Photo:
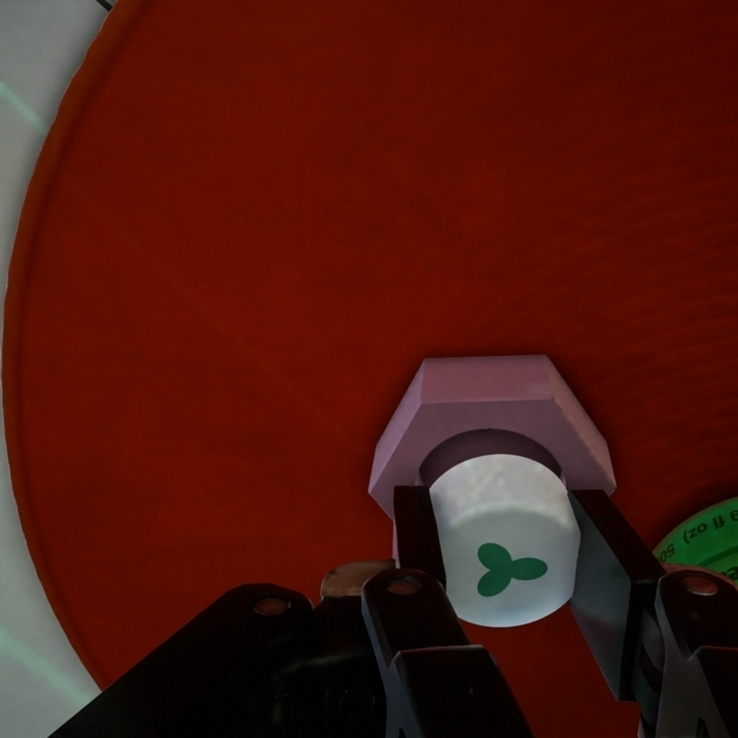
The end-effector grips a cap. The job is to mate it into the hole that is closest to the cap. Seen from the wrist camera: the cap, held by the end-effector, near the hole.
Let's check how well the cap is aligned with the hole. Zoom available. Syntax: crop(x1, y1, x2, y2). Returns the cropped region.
crop(320, 330, 640, 650)
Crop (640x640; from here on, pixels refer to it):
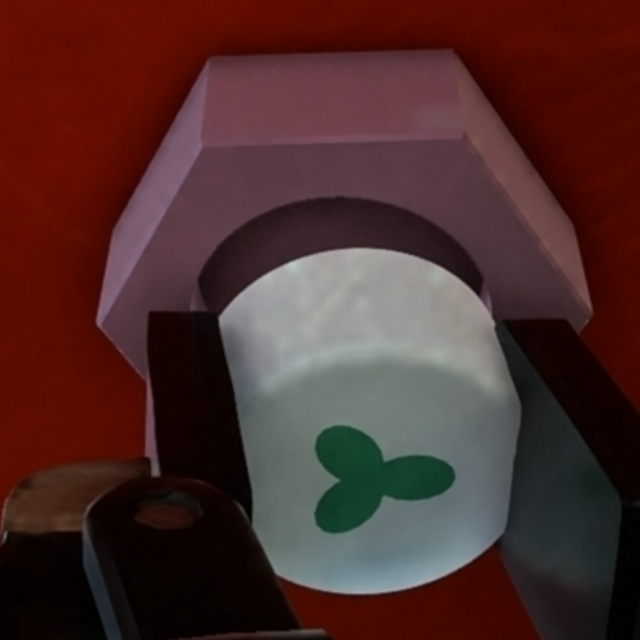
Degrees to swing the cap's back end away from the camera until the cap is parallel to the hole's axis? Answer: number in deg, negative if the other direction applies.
1
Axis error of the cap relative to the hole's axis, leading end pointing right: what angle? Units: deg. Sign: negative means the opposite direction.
-7
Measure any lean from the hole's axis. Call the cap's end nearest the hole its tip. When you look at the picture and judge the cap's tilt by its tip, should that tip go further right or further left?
The tip should go further right.
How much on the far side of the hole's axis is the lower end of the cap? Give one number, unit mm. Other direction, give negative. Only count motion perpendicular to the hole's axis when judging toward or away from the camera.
-3
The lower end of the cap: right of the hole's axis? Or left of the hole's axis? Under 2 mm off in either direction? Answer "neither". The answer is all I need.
neither
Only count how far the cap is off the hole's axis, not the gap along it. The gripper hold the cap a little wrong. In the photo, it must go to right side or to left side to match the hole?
Left side
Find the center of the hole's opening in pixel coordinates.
[339, 322]
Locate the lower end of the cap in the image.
[348, 370]
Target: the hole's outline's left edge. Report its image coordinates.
[190, 321]
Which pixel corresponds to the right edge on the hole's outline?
[492, 322]
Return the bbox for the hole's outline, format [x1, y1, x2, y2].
[190, 196, 491, 437]
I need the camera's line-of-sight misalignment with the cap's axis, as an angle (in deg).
38°
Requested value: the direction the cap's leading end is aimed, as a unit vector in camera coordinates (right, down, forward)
[-0.01, -0.47, 0.88]
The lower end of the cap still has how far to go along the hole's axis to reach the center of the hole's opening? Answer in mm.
12 mm
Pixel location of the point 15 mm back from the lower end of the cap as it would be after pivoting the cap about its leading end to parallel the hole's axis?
[350, 472]
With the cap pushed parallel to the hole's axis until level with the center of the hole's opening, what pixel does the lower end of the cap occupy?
[347, 298]
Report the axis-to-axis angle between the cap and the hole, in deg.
7°
